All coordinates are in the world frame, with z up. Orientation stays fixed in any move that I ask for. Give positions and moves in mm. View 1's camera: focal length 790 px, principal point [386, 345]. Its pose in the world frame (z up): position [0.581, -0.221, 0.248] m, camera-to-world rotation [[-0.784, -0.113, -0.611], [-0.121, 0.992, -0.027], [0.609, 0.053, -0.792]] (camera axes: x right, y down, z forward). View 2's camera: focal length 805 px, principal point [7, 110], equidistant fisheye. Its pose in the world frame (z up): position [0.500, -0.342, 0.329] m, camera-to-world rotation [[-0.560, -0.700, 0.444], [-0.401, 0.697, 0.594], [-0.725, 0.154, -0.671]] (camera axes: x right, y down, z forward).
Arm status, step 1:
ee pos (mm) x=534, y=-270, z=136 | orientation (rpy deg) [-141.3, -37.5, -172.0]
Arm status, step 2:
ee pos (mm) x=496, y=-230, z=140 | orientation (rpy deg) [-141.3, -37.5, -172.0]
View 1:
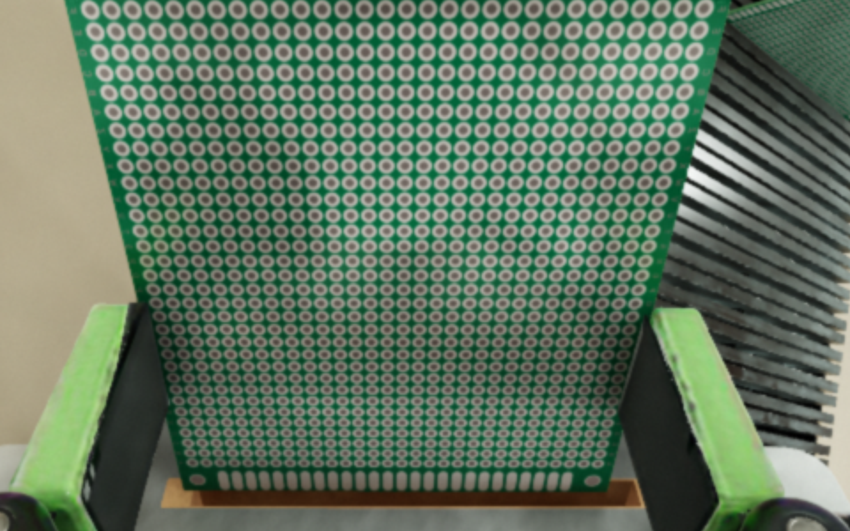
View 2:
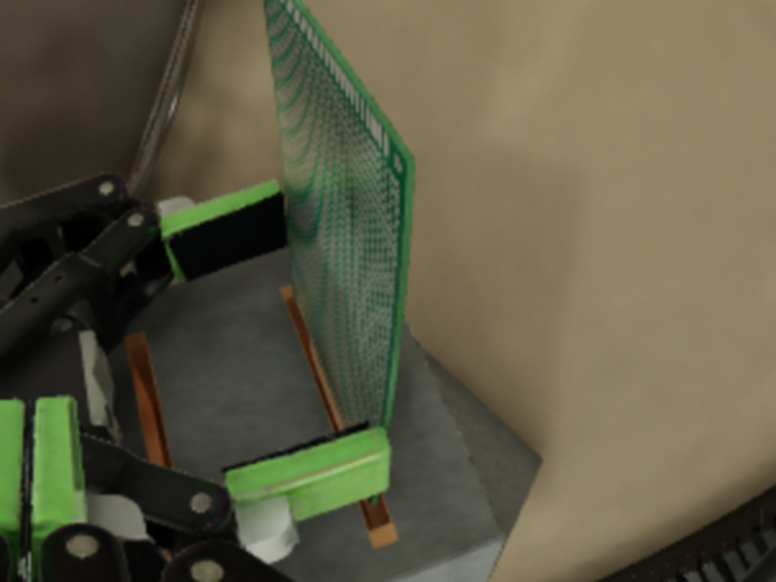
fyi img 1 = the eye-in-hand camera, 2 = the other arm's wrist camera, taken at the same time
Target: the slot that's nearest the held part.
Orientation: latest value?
[-141.3, -37.5, -172.0]
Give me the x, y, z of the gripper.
x=496, y=-230, z=140
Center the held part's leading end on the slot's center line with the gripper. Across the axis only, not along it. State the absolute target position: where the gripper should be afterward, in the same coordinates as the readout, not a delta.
x=493, y=-230, z=143
